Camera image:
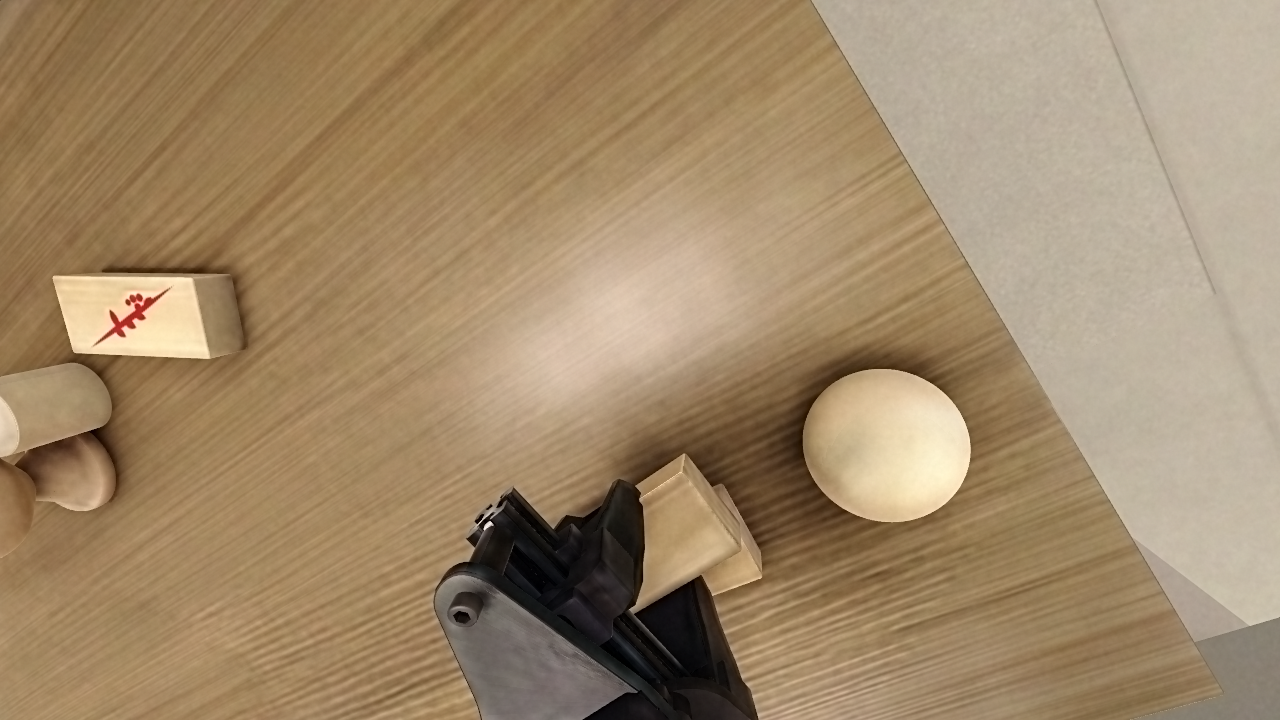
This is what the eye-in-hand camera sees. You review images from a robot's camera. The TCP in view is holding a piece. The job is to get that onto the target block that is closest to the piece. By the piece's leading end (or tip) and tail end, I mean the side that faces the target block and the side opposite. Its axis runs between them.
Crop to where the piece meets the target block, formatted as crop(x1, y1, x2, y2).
crop(400, 170, 950, 720)
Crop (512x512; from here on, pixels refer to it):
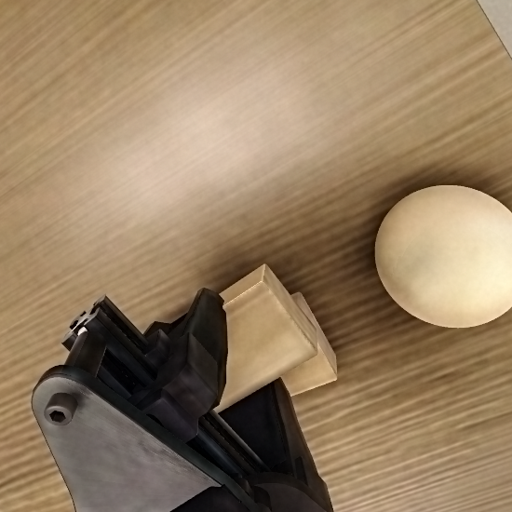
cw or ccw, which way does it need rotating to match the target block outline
cw
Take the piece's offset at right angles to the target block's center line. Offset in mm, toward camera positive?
22.8 mm
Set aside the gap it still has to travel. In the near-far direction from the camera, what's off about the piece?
It's too near the camera.
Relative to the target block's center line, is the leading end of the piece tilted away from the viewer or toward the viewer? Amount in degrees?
2 degrees away
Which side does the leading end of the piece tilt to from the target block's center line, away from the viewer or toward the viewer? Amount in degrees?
2 degrees away
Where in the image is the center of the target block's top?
(207, 388)
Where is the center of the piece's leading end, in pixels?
(222, 340)
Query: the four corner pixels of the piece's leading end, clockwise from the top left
(133, 350), (265, 262), (317, 329), (183, 410)
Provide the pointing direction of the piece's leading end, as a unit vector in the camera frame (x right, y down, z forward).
[0.15, -0.21, 0.97]
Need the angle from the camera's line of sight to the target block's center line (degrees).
40
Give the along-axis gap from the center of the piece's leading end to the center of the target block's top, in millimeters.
2.1
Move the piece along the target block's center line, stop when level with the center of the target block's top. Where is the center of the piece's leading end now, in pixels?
(223, 337)
